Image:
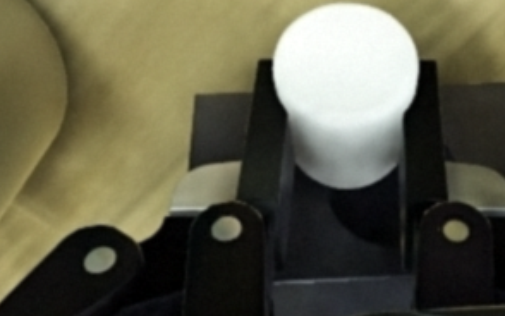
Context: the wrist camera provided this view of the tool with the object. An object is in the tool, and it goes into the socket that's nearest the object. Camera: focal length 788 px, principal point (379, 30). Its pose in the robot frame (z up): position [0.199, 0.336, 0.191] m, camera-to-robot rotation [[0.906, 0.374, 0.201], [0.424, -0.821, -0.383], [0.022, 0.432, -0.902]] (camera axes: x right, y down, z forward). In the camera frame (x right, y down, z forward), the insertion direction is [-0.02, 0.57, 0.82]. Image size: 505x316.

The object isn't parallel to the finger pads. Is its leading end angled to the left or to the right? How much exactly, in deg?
0°
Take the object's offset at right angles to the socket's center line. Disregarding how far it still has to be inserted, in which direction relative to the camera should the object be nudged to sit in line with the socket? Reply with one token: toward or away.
toward
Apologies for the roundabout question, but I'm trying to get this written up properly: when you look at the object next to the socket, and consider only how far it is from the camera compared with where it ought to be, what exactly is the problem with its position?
It's too far from the camera
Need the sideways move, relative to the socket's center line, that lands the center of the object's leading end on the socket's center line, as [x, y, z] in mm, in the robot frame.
[10.8, 0.2, 7.6]
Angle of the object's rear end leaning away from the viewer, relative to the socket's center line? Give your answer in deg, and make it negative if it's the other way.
0
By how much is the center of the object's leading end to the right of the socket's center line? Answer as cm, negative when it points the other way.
-1.00
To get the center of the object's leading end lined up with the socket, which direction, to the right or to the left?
Right
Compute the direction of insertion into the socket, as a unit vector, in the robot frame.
[0.36, -0.79, -0.50]
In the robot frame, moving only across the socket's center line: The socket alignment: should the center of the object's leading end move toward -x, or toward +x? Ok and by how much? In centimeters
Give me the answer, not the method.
+x, 1.08 cm
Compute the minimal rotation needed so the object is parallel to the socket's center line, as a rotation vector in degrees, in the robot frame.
[0, 0, 0]
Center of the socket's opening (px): (392, 180)
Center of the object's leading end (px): (347, 135)
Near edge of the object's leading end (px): (345, 191)
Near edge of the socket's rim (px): (392, 246)
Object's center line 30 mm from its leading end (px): (345, 63)
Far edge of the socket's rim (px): (392, 119)
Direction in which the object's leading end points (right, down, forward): [-0.02, 0.57, 0.82]
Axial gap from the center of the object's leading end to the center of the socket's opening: 0.43 cm
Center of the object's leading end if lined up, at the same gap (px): (392, 171)
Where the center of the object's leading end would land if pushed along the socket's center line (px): (347, 144)
